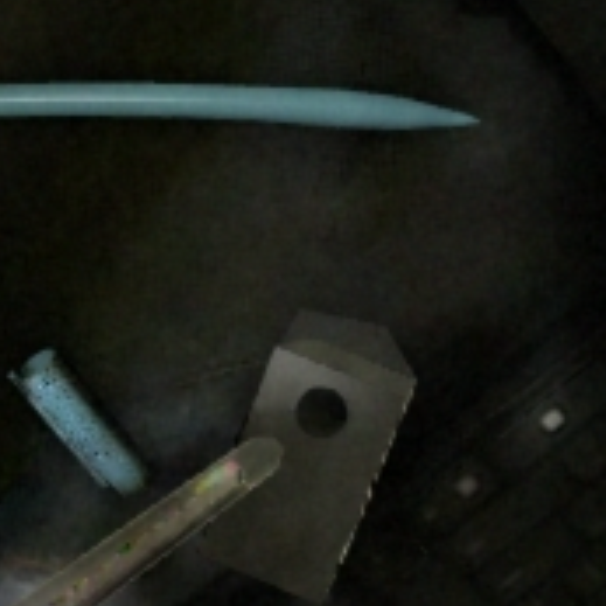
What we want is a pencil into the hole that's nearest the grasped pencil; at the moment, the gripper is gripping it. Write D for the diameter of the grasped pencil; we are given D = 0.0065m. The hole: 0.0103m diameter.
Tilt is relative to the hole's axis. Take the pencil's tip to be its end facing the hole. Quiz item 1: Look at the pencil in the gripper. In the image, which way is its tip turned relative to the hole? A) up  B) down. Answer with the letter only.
A
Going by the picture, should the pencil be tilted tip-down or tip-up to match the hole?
tip-down
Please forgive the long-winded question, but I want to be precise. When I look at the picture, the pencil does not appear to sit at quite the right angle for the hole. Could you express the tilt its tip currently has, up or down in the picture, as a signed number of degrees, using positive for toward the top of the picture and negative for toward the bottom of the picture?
+15°
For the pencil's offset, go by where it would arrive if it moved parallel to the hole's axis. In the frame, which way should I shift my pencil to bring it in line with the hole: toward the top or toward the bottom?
top
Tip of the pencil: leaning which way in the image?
Right
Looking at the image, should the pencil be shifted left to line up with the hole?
No
